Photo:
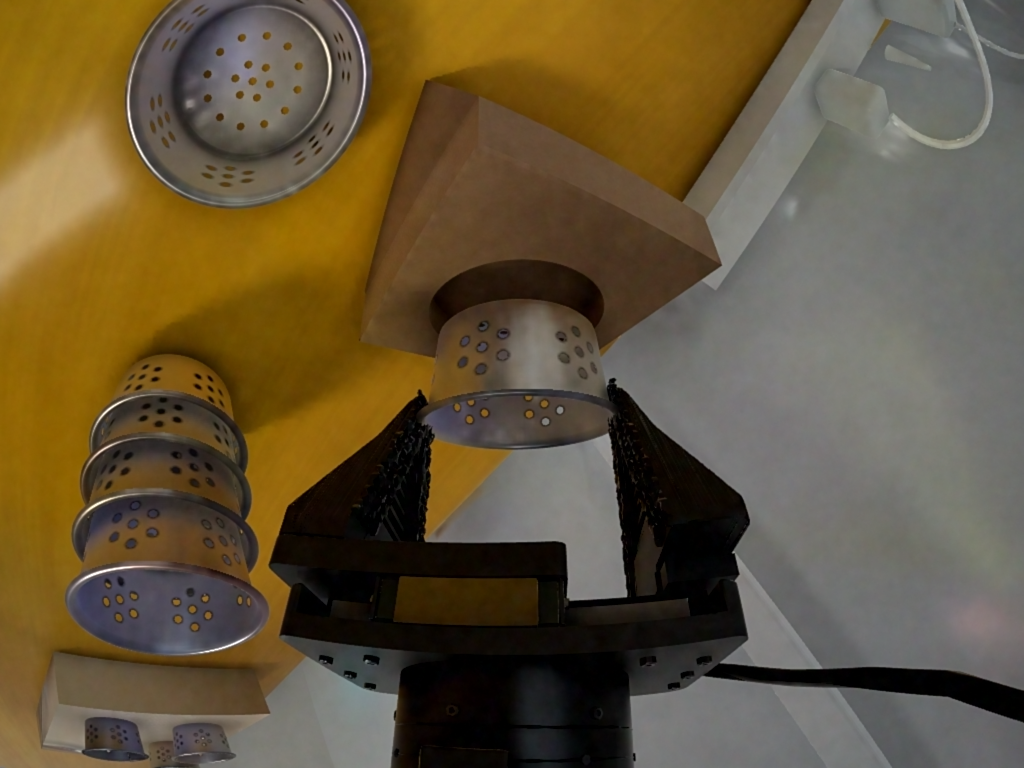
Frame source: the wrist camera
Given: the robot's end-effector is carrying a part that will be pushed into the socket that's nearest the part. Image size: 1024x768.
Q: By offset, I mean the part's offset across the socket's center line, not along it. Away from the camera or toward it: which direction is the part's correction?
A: Toward the camera.

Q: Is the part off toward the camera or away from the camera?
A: away from the camera

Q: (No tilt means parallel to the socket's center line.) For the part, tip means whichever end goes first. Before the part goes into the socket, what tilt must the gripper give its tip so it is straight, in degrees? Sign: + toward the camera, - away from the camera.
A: -5°

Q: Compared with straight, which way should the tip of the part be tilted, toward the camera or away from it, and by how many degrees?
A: Away from the camera, 5°

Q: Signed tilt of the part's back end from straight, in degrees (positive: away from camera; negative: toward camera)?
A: +5°

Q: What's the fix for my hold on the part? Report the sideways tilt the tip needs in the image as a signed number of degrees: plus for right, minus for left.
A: -2°

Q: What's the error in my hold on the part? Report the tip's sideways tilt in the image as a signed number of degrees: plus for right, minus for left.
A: 2°
